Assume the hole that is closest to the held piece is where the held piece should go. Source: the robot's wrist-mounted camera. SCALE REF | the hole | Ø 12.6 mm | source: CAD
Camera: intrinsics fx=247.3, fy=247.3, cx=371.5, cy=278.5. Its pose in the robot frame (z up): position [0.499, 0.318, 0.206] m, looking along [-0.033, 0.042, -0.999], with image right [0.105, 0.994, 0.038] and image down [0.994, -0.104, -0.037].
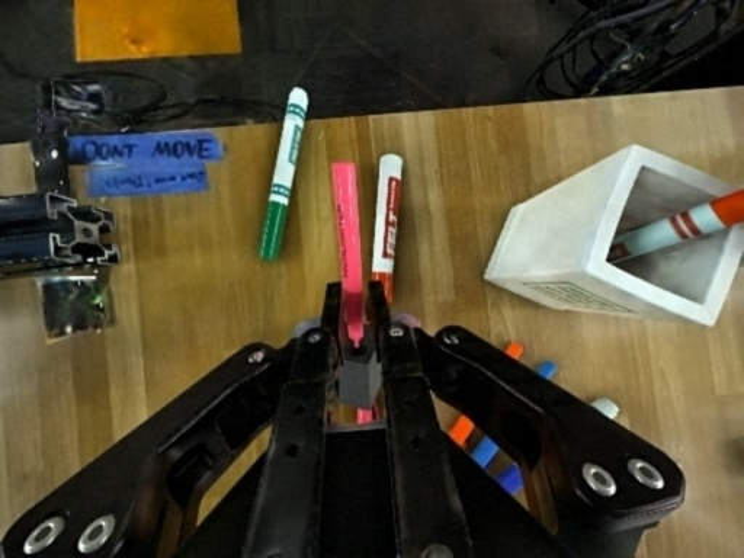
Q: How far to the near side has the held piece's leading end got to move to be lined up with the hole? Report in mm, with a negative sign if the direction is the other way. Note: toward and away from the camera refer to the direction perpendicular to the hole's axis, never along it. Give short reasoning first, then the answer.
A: Leading end at (356, 347), hole at (356, 349)
Gap along the axis ≈ 1.7 mm
Pushed straight in, it lands at (357, 349)
Its miss has a component of 0.0 px to the near side
Scale that way ≈ 1.05 px/mm
Offset = 0.0 / 1.05 = 0.0 mm
=> 0.0
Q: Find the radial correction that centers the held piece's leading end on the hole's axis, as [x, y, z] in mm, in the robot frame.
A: [0.0, -0.3, 0.0]
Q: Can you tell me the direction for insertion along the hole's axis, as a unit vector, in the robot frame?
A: [0.92, -0.05, -0.39]
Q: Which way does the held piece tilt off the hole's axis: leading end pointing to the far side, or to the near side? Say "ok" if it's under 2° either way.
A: Far side
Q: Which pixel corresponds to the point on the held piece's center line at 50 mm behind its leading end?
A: (351, 271)
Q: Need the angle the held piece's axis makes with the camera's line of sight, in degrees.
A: 45°
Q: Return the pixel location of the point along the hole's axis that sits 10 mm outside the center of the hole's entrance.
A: (355, 335)
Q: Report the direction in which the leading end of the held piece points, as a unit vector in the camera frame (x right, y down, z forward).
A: [0.02, 0.87, 0.49]
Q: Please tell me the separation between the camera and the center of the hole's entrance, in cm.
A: 15.1 cm
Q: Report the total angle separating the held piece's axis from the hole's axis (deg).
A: 9°
